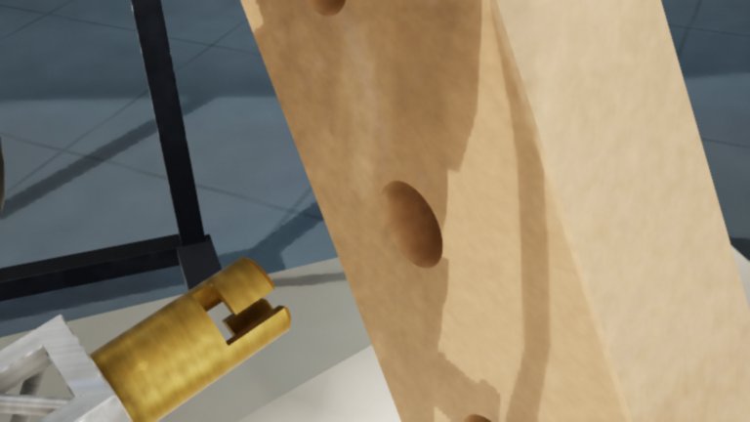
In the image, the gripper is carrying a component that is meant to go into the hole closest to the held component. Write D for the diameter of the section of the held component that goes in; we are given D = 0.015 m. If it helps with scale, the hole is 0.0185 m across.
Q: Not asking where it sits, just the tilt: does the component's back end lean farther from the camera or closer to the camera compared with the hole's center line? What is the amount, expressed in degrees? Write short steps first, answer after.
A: If it were straight, the component would be seen about 69° from end-on
It's seen about 77° from end-on
Its back end leans 77 - 69 = 8° farther from the camera, so its leading end points closer to the camera
Final answer: 8° farther
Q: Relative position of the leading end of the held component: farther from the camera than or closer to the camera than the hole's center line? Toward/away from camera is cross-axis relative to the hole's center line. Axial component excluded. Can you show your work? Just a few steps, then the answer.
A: Leading end at (268, 291), hole at (410, 224)
Gap along the axis ≈ 32.9 mm
Pushed straight in, it lands at (412, 216)
Its miss has a component of 5.7 px closer to the camera
Scale that way ≈ 2.72 px/mm
Offset = 5.7 / 2.72 = 2.1 mm
Final answer: Closer
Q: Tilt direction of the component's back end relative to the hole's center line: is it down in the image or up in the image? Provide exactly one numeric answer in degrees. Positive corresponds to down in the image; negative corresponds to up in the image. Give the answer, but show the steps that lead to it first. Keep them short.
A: Leading end at (268, 291)
30 mm back along its center line: (113, 394)
If it were straight, that would be at (106, 375)
The difference has a component of 20.3 px down in the image
At about 6.36 px/mm, that's 20.3 / 6.36 = 3.2 mm
Its back end leans asin(3.2 / 30) = 6° that way, so its leading end points up in the image
Final answer: 6
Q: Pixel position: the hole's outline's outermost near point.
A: (433, 212)
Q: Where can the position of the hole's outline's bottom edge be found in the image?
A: (432, 267)
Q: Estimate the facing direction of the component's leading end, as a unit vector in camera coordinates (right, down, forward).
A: [0.78, -0.51, 0.37]
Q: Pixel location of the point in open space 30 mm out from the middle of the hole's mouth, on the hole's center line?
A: (281, 292)
